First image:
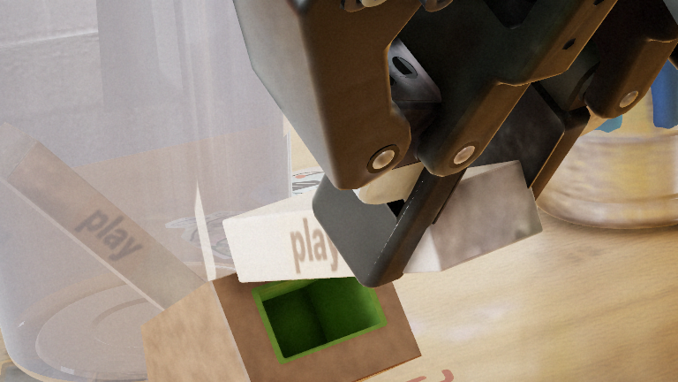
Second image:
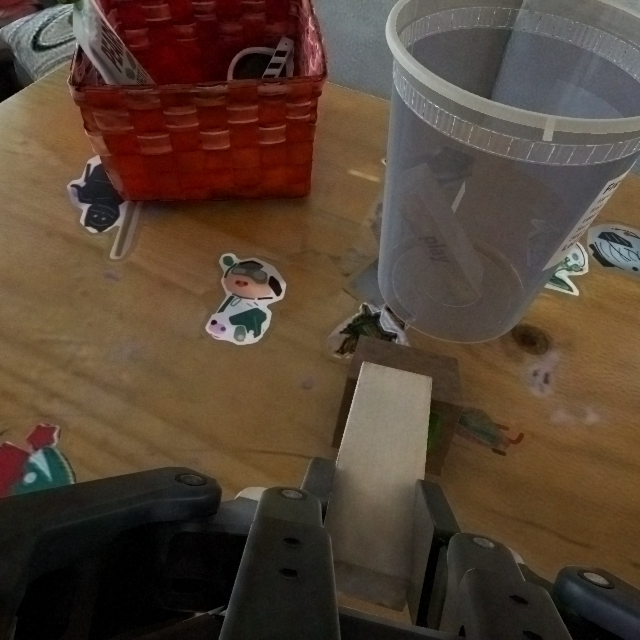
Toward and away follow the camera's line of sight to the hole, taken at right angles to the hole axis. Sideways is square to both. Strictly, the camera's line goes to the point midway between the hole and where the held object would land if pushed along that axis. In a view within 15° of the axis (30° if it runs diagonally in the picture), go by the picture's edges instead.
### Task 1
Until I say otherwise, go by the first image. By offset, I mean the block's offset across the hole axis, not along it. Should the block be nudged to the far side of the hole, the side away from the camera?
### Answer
Yes
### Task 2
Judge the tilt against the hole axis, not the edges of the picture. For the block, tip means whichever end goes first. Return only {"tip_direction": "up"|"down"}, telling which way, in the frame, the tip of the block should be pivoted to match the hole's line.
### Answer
{"tip_direction": "down"}
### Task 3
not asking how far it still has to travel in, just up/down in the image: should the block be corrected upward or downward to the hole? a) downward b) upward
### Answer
a
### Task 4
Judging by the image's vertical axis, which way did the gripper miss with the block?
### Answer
Up
